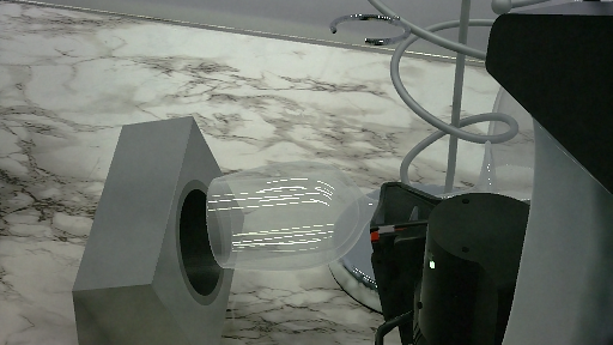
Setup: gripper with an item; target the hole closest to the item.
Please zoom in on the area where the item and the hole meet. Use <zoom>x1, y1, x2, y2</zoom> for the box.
<zoom>170, 75, 440, 345</zoom>
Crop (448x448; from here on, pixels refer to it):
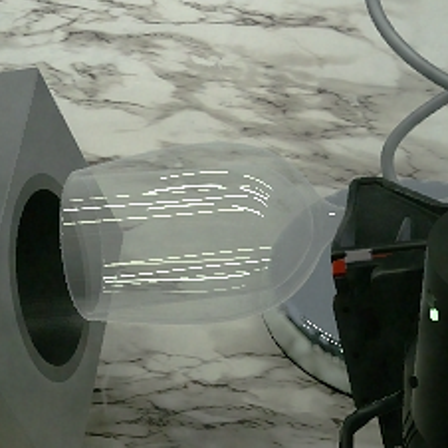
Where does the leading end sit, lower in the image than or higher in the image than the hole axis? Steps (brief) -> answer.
Leading end at (81, 245), hole at (52, 277)
Gap along the axis ≈ 13.3 mm
Pushed straight in, it lands at (50, 248)
Its miss has a component of 28.6 px up in the image
Scale that way ≈ 2.54 px/mm
Offset = 28.6 / 2.54 = 11.3 mm
Answer: higher
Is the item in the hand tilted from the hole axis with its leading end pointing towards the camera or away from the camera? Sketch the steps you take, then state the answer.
If it were straight, the item would be seen about 68° from end-on
It's seen about 74° from end-on
Its rear end leans 74 - 68 = 6° away from the camera, so its leading end points towards the camera
Answer: towards
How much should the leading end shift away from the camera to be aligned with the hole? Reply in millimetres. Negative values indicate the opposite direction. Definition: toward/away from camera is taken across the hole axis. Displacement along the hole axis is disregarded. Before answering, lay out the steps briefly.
Leading end at (81, 245), hole at (52, 277)
Gap along the axis ≈ 13.3 mm
Pushed straight in, it lands at (50, 248)
Its miss has a component of 1.4 px away from the camera
Scale that way ≈ 0.97 px/mm
Offset = 1.4 / 0.97 = 1.4 mm
Answer: -1.4
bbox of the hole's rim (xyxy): [15, 189, 85, 365]
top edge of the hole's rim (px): (43, 188)
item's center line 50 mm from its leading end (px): (205, 233)
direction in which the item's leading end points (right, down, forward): [-0.97, 0.10, 0.20]
